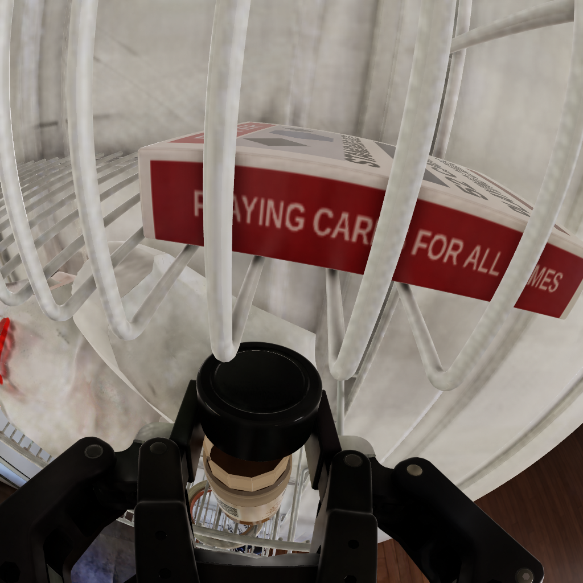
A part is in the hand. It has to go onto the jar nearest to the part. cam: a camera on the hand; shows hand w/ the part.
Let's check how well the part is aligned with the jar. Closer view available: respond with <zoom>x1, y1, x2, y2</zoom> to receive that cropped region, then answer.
<zoom>150, 330, 360, 540</zoom>
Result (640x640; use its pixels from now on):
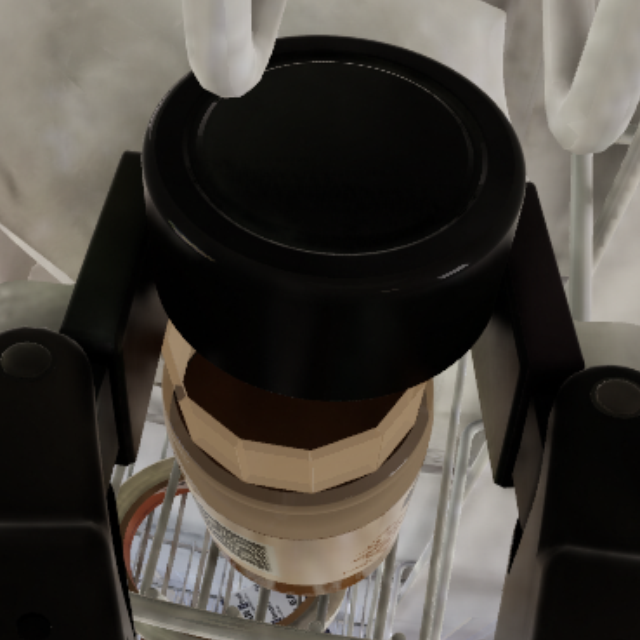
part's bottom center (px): (326, 258)
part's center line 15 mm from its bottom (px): (333, 174)
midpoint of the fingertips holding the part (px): (327, 223)
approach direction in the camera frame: [-0.12, 0.81, 0.57]
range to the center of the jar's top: 13.0 cm
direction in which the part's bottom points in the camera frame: [-0.12, 0.90, 0.41]
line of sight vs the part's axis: 41 deg
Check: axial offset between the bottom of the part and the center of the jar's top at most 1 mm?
no
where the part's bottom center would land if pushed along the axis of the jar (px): (324, 314)
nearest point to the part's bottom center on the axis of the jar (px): (296, 278)
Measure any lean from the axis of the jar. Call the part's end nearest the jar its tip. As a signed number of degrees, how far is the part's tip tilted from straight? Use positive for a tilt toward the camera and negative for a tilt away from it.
+10°
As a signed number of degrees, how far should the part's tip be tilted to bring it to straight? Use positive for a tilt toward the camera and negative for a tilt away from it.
-10°
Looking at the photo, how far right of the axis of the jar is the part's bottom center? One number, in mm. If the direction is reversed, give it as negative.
+3.8
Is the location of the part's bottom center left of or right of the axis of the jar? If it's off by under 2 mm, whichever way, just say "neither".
right
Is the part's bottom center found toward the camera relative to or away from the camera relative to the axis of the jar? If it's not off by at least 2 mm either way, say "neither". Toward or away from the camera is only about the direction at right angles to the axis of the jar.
away
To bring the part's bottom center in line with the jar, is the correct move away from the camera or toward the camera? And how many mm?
3.3 mm toward
